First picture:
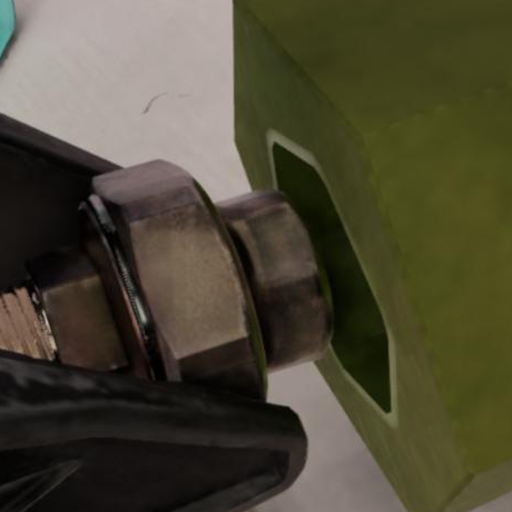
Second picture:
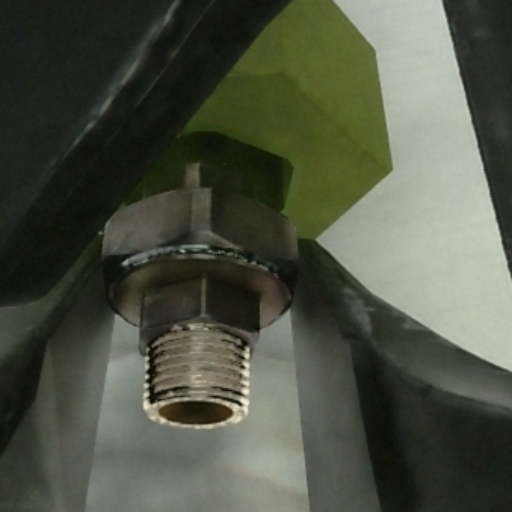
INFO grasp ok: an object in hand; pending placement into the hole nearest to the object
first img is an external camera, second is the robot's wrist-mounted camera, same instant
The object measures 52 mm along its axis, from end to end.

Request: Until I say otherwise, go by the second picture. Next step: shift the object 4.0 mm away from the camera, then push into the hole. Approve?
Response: No. Swing the object's back end 6 degrees away from the camera, pivoting on its leading end. Then make that move, and push it straight in.
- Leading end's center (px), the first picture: [300, 268]
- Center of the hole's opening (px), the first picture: [330, 276]
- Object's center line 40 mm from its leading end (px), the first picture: [38, 352]
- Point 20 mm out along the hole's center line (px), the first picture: [209, 325]
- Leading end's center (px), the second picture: [202, 193]
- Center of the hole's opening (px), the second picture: [205, 186]
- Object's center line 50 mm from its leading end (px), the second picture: [196, 405]
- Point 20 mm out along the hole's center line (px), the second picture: [202, 261]
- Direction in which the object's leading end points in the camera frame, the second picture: [0.00, -0.80, 0.60]
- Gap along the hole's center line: 4.4 mm
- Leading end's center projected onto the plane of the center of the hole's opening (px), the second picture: [203, 178]
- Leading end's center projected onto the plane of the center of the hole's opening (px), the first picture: [327, 258]
